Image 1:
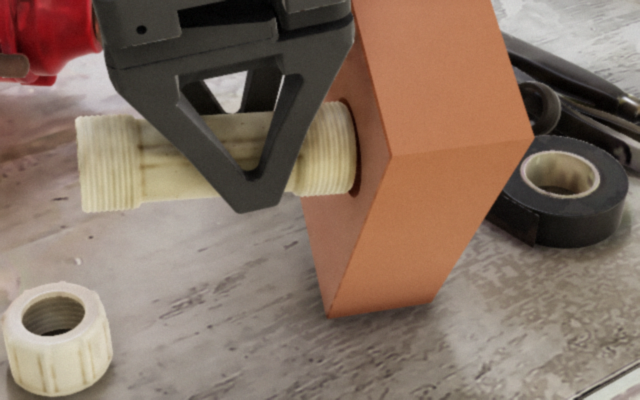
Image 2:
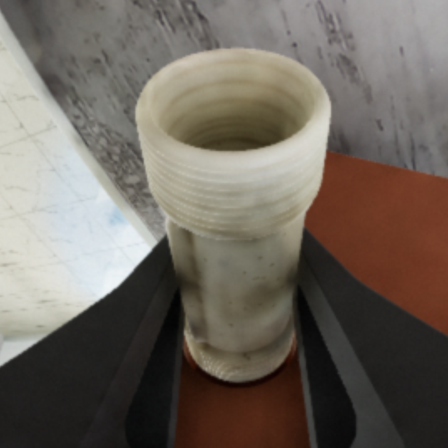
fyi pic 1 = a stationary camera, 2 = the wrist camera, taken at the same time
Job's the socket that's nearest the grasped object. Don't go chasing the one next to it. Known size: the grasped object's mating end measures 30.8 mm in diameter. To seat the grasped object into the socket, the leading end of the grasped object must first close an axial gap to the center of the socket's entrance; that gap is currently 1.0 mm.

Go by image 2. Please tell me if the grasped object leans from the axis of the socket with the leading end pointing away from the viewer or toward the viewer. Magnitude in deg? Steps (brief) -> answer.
If it were straight, the grasped object would be seen about 28° from end-on
It's seen about 24° from end-on
Its tail end leans 28 - 24 = 4° toward the viewer, so its leading end points away from the viewer
Answer: away, 4°

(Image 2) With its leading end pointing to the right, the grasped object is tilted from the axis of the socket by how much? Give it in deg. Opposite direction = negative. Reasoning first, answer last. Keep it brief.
Leading end at (239, 336)
50 mm back along its center line: (237, 238)
If it were straight, that would be at (233, 227)
The difference has a component of 2.9 px to the right
At about 4.74 px/mm, that's 2.9 / 4.74 = 0.6 mm
Its tail end leans asin(0.6 / 50) = 1° that way, so its leading end points to the left
Answer: -1

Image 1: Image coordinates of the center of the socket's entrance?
(347, 147)

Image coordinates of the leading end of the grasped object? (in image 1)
(344, 147)

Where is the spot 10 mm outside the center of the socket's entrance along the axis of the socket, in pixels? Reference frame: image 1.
(318, 151)

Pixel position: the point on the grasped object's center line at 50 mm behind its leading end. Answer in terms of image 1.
(195, 157)

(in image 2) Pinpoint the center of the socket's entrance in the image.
(239, 337)

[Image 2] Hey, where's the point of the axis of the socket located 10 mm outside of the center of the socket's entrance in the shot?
(238, 321)

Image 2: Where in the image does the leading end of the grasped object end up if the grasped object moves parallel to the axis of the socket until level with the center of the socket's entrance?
(239, 337)

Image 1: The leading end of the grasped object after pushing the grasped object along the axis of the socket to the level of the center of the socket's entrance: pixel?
(347, 146)
